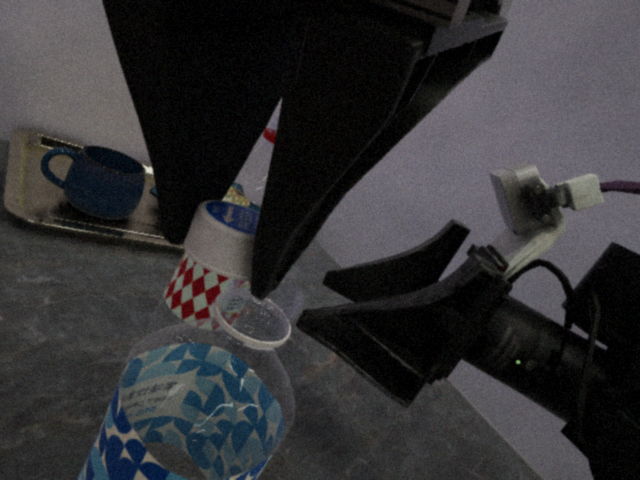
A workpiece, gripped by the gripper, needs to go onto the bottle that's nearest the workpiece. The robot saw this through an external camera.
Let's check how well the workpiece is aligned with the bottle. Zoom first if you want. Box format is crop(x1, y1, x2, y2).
crop(70, 120, 390, 440)
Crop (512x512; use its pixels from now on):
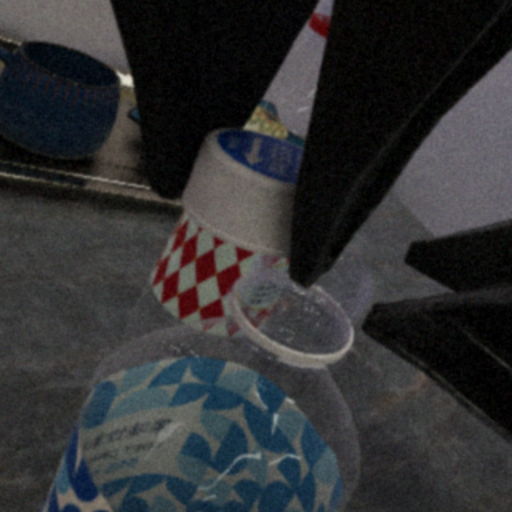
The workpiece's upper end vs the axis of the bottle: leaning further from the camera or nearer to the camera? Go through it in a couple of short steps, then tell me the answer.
If it were straight, the workpiece would be seen about 64° from end-on
It's seen about 66° from end-on
Its upper end leans 66 - 64 = 2° further from the camera, so its lower end points nearer to the camera
Answer: Further
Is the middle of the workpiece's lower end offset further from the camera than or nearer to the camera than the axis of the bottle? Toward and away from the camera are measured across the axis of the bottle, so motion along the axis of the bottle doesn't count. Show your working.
Lower end at (253, 218), bottle at (324, 258)
Gap along the axis ≈ 2.3 mm
Pushed straight on, it lands at (248, 227)
Its miss has a component of 5.1 px nearer to the camera
Scale that way ≈ 2.09 px/mm
Offset = 5.1 / 2.09 = 2.4 mm
Answer: Nearer
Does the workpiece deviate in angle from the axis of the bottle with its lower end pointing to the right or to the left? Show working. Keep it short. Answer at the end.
Lower end at (253, 218)
10 mm back along its center line: (268, 177)
If it were straight, that would be at (272, 179)
The difference has a component of 3.8 px to the left
At about 4.88 px/mm, that's 3.8 / 4.88 = 0.8 mm
Its upper end leans asin(0.8 / 10) = 5° that way, so its lower end points to the right
Answer: Right
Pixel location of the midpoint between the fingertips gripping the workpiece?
(269, 206)
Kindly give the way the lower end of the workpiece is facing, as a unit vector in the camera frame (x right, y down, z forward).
[-0.40, 0.87, 0.29]
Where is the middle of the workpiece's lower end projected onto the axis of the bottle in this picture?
(328, 250)
